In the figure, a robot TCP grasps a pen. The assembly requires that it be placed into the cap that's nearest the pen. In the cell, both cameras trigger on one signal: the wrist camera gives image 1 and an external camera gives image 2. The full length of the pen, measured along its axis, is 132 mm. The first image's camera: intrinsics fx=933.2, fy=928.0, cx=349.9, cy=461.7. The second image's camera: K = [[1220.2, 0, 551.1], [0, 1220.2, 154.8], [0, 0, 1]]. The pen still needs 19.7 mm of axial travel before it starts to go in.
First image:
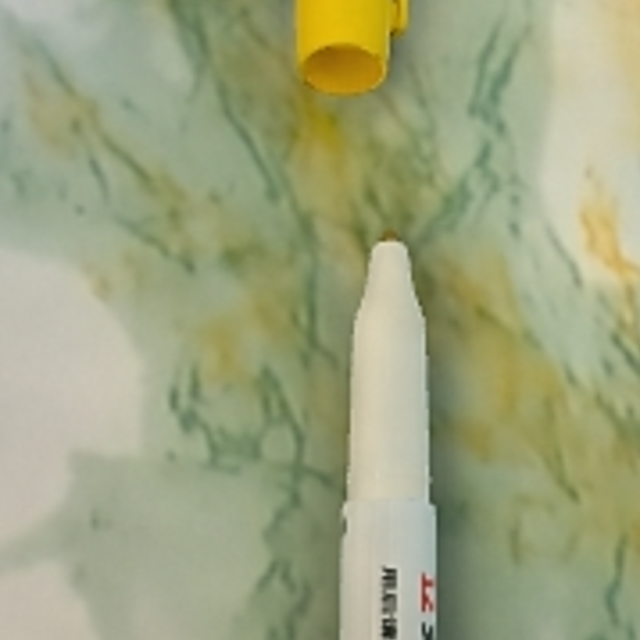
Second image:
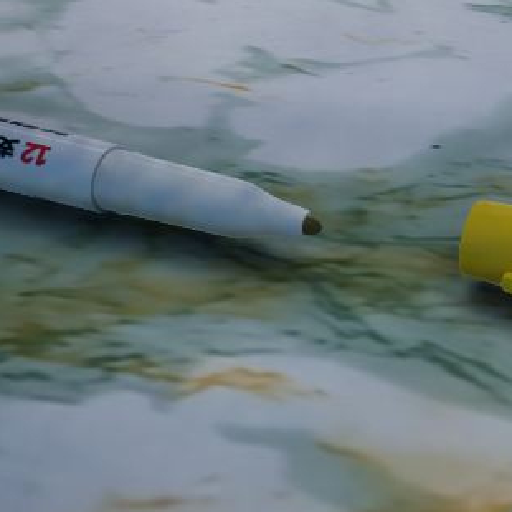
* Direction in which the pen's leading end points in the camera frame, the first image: [0.01, -0.98, 0.21]
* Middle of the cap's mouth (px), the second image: (471, 237)
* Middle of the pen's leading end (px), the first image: (389, 229)
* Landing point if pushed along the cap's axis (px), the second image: (456, 259)
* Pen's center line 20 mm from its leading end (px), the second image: (191, 198)
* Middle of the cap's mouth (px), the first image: (342, 70)
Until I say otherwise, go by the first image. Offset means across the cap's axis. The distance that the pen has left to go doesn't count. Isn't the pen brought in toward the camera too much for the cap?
No
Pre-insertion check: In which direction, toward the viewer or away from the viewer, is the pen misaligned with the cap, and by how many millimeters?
Away from the viewer, 1.4 mm
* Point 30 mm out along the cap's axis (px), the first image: (339, 307)
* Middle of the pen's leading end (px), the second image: (321, 228)
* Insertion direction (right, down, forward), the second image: [0.96, 0.20, -0.21]
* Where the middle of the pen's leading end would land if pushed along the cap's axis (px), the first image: (389, 78)
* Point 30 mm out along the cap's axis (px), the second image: (273, 193)
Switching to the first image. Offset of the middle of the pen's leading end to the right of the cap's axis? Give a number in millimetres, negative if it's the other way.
5.7
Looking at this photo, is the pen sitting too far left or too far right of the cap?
It's sitting too far right.
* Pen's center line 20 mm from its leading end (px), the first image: (389, 394)
